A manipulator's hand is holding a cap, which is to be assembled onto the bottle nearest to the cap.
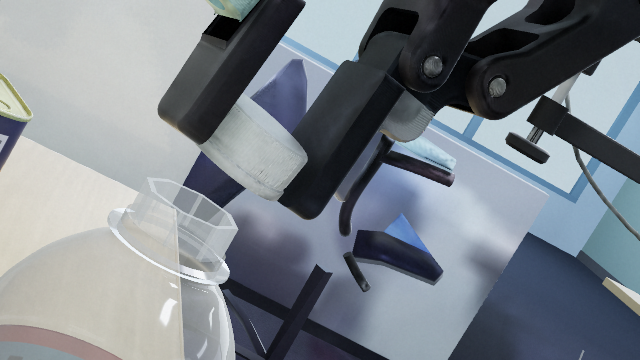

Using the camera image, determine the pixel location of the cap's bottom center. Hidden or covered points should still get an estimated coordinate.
[228, 159]
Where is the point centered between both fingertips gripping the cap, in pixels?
[233, 167]
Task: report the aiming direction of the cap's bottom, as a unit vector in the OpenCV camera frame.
[-0.66, 0.74, 0.14]
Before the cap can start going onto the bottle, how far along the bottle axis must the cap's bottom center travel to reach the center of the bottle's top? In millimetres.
12.2 mm
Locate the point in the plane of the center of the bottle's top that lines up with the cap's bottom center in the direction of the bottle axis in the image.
[203, 204]
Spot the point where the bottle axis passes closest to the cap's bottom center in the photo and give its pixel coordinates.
[218, 156]
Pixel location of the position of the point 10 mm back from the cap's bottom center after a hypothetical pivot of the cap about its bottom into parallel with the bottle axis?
[249, 121]
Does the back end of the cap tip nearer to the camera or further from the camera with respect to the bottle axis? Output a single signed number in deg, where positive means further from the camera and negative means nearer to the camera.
0.0
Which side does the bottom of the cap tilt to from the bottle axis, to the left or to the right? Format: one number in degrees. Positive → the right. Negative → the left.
-11.6
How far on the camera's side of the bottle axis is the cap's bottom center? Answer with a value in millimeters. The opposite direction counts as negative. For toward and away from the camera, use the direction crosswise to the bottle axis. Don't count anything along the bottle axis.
-3.5
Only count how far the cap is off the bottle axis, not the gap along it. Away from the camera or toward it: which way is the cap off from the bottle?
away
